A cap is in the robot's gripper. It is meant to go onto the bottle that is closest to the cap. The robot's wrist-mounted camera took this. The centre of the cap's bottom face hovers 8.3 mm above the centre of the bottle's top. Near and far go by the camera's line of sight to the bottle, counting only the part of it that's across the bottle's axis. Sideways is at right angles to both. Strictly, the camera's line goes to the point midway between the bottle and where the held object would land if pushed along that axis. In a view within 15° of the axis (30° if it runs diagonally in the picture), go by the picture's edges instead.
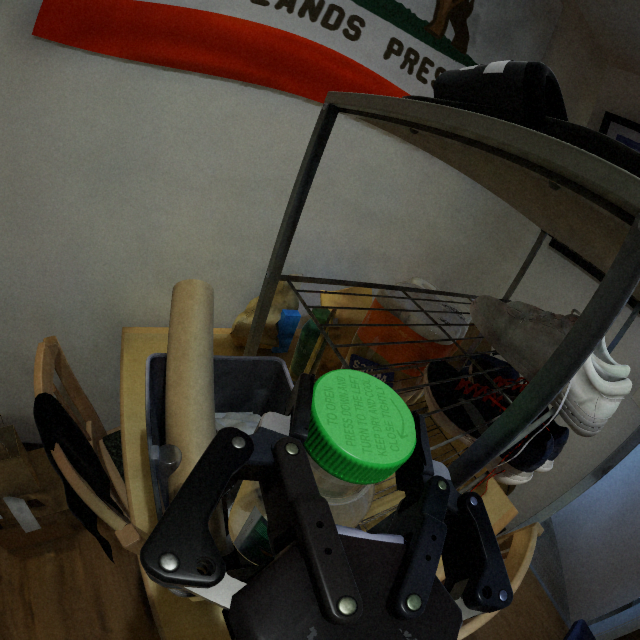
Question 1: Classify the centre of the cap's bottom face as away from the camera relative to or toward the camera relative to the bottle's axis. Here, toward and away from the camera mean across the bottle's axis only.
Away
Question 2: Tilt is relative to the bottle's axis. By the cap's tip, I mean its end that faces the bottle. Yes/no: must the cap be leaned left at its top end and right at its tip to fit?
yes
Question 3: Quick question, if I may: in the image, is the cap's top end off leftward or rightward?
It is off 4° rightward.
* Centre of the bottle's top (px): [342, 442]
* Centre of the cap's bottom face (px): [351, 432]
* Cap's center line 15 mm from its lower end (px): [366, 415]
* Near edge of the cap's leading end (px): [323, 470]
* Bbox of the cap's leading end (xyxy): [295, 386, 400, 485]
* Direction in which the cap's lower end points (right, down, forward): [-0.40, 0.75, 0.52]
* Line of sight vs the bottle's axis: 42 deg
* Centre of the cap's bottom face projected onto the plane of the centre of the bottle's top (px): [345, 440]
